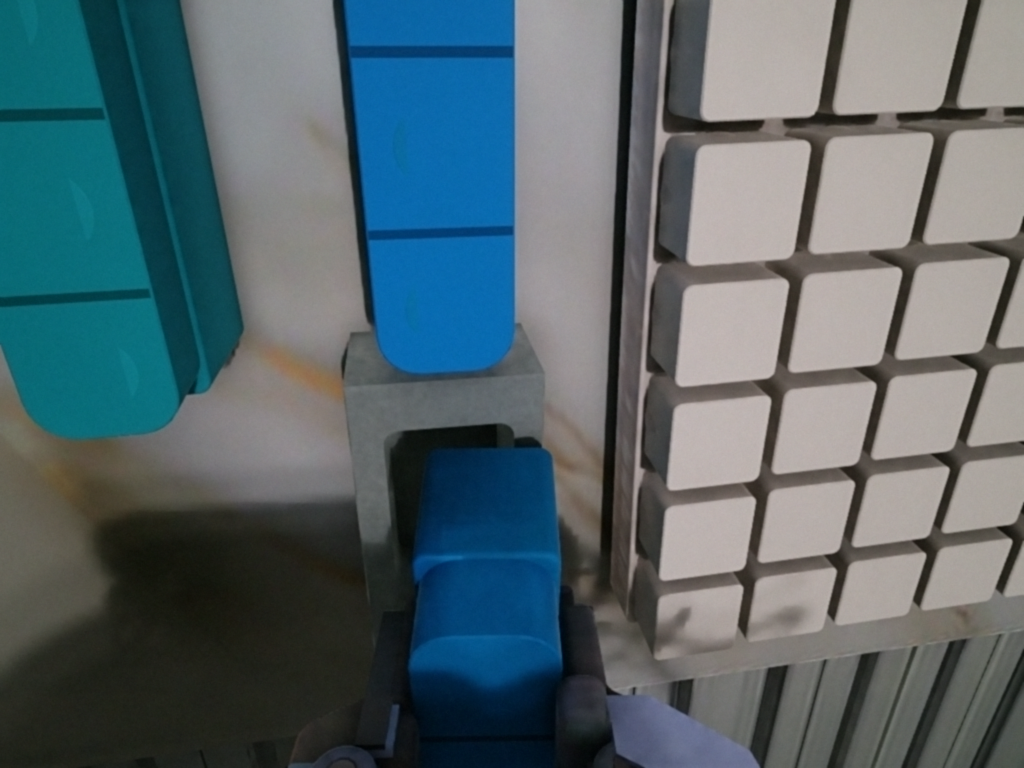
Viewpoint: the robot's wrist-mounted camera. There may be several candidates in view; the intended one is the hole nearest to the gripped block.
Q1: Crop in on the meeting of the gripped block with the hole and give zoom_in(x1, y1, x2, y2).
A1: zoom_in(170, 188, 750, 768)
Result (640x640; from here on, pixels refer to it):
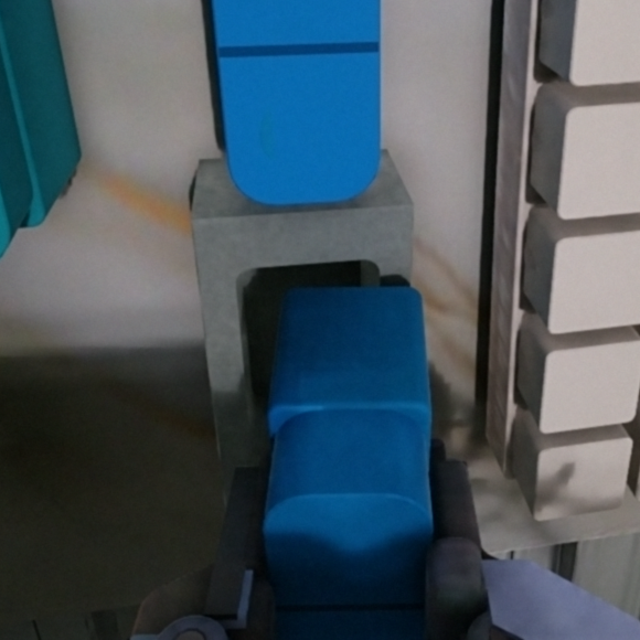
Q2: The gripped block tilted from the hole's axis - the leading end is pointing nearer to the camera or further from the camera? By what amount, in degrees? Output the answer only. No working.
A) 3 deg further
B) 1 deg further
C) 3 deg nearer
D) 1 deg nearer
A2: C
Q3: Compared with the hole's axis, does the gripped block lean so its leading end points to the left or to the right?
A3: right
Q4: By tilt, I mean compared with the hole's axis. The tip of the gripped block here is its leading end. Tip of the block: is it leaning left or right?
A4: Right.
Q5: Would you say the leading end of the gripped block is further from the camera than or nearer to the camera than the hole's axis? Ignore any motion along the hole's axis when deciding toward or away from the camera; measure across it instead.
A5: further
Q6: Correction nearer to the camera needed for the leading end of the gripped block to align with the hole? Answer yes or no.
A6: yes
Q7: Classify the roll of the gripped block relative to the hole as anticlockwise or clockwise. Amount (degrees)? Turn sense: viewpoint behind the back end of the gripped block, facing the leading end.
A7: anticlockwise, 1 deg
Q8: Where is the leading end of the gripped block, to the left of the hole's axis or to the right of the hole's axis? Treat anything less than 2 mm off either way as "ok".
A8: right
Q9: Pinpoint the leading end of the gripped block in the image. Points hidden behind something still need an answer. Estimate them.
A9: [354, 391]
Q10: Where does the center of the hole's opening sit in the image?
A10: [313, 376]
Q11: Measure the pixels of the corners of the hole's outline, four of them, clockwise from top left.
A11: [234, 269], [379, 258], [378, 466], [254, 481]
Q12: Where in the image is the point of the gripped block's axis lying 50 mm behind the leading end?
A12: [351, 574]
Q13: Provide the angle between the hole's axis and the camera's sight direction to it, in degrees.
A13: 38 deg
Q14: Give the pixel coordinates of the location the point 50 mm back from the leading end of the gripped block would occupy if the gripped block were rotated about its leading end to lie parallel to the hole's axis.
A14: [389, 559]
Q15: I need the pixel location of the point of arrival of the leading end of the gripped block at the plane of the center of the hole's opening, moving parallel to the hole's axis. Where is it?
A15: [351, 378]
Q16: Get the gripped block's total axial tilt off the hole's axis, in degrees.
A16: 9 deg
